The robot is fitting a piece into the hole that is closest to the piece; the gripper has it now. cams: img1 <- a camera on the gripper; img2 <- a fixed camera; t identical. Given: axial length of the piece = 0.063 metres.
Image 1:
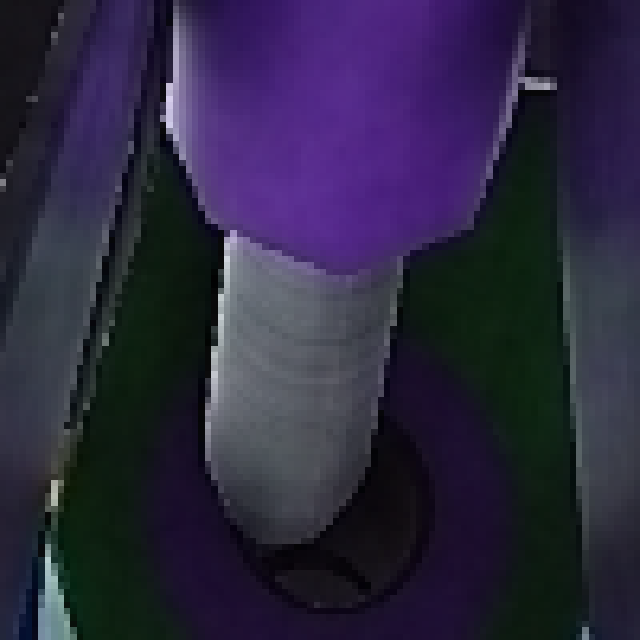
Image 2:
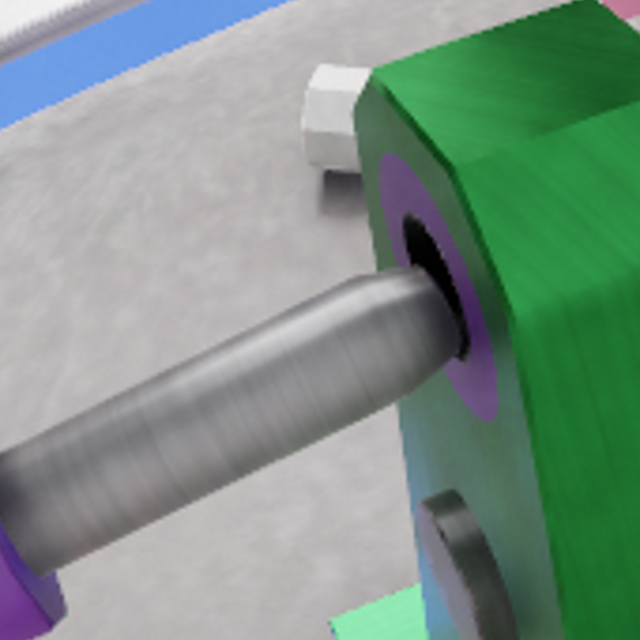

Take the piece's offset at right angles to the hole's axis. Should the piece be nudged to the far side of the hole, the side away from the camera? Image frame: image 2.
Yes
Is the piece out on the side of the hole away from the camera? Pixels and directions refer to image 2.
No
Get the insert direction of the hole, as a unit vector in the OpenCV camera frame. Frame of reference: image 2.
[0.92, -0.38, 0.01]
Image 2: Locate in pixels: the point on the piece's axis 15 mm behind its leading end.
(219,416)
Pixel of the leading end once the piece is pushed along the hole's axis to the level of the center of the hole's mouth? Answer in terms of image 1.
(279,494)
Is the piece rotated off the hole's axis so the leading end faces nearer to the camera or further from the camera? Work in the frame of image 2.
nearer
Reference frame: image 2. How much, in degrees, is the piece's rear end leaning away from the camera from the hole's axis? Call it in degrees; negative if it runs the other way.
2
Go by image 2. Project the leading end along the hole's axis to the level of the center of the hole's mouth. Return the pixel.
(452,301)
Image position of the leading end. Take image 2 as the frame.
(440,307)
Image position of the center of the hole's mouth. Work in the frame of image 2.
(437,287)
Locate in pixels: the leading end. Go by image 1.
(280,486)
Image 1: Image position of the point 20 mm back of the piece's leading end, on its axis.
(317,242)
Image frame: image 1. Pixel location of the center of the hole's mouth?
(331,502)
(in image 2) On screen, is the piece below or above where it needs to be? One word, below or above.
below
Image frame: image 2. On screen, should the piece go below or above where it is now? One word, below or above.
above
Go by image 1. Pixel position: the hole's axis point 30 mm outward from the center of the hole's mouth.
(390,169)
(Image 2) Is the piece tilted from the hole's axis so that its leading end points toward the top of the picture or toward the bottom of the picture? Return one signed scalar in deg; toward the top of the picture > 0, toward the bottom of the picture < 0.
4
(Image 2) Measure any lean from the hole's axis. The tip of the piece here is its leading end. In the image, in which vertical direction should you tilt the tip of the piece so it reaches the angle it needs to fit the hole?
Down
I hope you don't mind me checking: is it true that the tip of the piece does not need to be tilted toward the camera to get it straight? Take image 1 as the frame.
Yes
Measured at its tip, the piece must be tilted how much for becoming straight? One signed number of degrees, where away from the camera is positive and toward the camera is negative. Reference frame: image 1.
+4°
